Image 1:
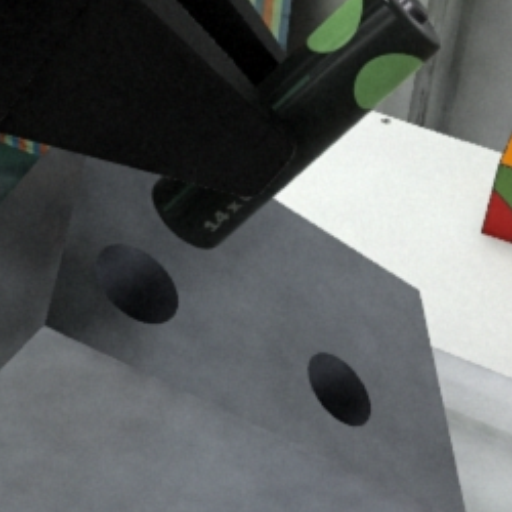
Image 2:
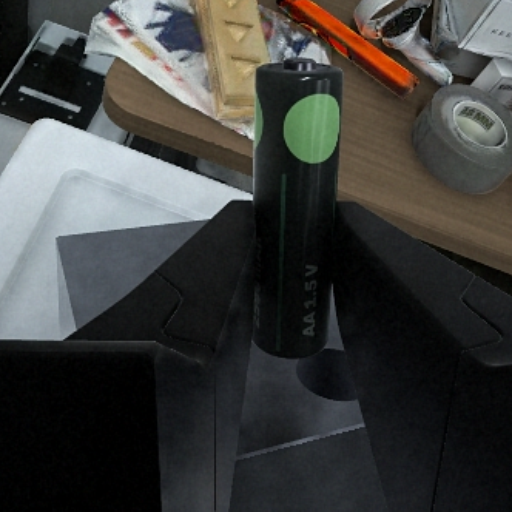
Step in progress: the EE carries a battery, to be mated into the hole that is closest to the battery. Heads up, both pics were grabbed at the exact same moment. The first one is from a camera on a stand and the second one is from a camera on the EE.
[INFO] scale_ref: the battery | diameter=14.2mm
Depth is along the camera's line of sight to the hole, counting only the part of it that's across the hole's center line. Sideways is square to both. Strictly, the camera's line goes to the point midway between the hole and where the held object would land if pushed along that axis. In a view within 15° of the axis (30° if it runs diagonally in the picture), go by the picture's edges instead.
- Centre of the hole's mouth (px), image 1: x=138, y=283
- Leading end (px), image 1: x=185, y=216
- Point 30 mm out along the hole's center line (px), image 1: x=262, y=160
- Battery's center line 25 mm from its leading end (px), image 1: x=293, y=117
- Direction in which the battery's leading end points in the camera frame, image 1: [-0.73, 0.61, 0.32]
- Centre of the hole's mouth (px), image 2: x=335, y=373
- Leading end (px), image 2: x=288, y=338
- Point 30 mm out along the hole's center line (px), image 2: x=352, y=228
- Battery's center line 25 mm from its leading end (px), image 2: x=293, y=209
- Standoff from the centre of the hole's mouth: 8.5 mm
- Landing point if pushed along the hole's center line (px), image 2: x=285, y=377
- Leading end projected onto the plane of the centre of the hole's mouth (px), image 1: x=153, y=247
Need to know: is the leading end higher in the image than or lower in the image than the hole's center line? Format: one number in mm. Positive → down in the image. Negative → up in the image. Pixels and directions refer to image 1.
-2.3
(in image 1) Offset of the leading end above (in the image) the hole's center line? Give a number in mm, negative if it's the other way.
2.3
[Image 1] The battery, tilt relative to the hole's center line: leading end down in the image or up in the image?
Up
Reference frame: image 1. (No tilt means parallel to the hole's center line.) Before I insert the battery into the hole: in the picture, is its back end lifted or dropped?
Dropped
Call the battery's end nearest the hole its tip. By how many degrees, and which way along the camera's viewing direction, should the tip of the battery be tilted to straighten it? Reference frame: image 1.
2° away from the camera
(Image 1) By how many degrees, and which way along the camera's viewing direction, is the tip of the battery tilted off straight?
2° toward the camera
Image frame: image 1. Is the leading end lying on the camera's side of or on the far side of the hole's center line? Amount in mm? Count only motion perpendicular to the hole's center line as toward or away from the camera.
9.5 mm to the far side
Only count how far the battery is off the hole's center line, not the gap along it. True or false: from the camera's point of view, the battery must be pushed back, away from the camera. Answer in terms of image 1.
False
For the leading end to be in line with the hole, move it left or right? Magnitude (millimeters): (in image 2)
9.2 mm right
